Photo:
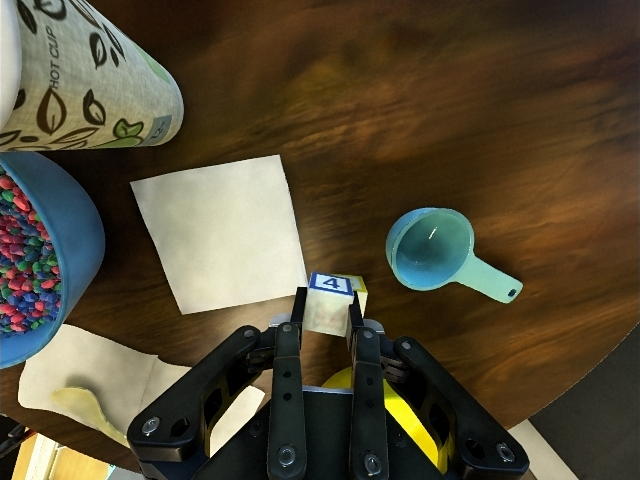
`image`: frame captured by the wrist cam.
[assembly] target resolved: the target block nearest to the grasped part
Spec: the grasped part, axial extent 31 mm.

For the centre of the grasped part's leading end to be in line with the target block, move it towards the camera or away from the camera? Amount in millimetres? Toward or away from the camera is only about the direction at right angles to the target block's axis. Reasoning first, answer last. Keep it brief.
Leading end at (327, 292), target block at (346, 307)
Gap along the axis ≈ 2.3 mm
Pushed straight on, it lands at (327, 291)
Its miss has a component of 18.4 px towards the camera
Scale that way ≈ 1.13 px/mm
Offset = 18.4 / 1.13 = 16.3 mm
Answer: Away, 16.3 mm
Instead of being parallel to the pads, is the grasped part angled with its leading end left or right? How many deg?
0°
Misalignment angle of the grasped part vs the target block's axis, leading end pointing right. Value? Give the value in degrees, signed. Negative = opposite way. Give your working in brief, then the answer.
Leading end at (327, 292)
30 mm back along its center line: (327, 312)
If it were straight, that would be at (329, 315)
The difference has a component of 0.7 px left
At about 1.55 px/mm, that's 0.7 / 1.55 = 0.5 mm
Its tail end leans asin(0.5 / 30) = 1° that way, so its leading end points right
Answer: 1
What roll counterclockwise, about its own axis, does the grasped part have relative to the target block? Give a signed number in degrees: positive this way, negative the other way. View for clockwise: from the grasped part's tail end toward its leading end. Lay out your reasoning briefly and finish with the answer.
Across its leading end, its midline runs from (308, 289) to (346, 296)
Matched to the target block, that would run from (308, 290) to (346, 294)
So it's rolled about 4° clockwise
Answer: -4
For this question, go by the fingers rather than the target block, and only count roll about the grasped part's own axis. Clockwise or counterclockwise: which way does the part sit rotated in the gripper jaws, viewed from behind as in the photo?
Clockwise
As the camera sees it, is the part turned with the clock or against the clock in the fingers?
with
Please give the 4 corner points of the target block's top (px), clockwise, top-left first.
(330, 289), (368, 292), (362, 325), (326, 321)
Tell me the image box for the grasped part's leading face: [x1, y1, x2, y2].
[305, 271, 350, 313]
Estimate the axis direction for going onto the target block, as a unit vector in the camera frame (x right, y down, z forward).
[0.00, -0.29, 0.96]
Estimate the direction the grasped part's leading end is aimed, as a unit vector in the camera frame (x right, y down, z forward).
[0.03, -0.21, 0.98]
